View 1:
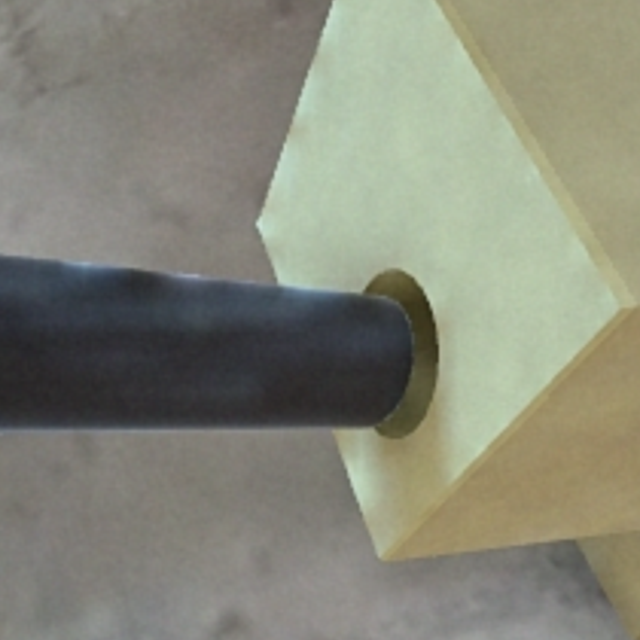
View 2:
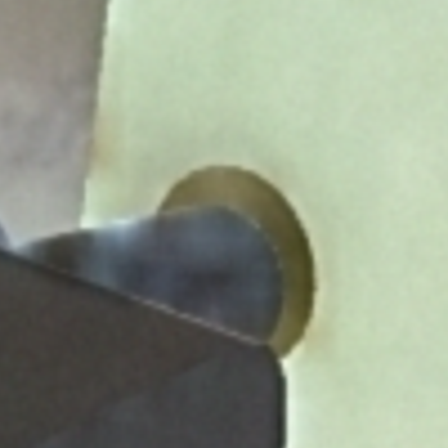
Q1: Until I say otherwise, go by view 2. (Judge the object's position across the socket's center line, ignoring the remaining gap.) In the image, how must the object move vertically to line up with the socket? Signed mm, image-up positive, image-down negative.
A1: +1 mm

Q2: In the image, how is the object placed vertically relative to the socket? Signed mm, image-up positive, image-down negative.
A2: -1 mm

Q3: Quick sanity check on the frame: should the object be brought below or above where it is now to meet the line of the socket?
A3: Above

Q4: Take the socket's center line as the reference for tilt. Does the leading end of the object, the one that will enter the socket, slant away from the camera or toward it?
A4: away

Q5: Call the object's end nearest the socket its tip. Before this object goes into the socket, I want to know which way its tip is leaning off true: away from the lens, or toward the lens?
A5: Away from the lens

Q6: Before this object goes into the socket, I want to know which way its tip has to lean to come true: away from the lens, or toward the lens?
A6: Toward the lens
